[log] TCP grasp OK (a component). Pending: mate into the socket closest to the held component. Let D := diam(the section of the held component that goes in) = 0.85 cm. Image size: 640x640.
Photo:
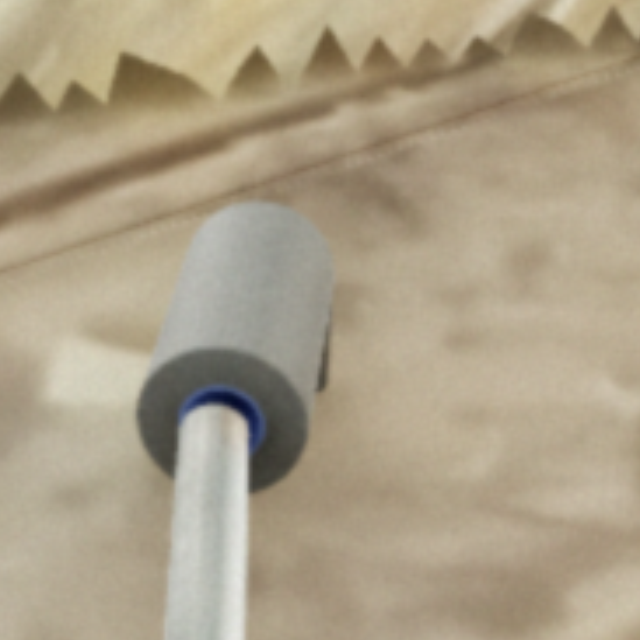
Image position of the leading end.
(214, 429)

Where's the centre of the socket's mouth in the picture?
(221, 425)

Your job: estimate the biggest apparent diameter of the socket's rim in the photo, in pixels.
77 px

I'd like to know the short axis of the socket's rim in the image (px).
67 px

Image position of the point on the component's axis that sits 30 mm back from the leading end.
(205, 593)

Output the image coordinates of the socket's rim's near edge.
(230, 391)

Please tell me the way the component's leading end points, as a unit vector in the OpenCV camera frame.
[0.04, -0.68, 0.73]

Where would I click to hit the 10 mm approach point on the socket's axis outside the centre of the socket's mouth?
(210, 470)

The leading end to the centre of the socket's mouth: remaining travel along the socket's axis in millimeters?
1.7 mm

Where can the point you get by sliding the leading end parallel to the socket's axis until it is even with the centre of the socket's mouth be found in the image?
(216, 422)

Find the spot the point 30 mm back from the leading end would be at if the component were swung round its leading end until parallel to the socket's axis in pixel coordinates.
(175, 579)

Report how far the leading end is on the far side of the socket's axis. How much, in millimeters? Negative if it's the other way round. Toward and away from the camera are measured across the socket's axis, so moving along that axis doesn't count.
-0.2

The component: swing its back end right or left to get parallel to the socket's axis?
left

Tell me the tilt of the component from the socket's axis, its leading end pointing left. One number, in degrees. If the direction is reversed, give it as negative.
7

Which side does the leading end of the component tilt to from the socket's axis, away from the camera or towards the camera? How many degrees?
towards, 2°
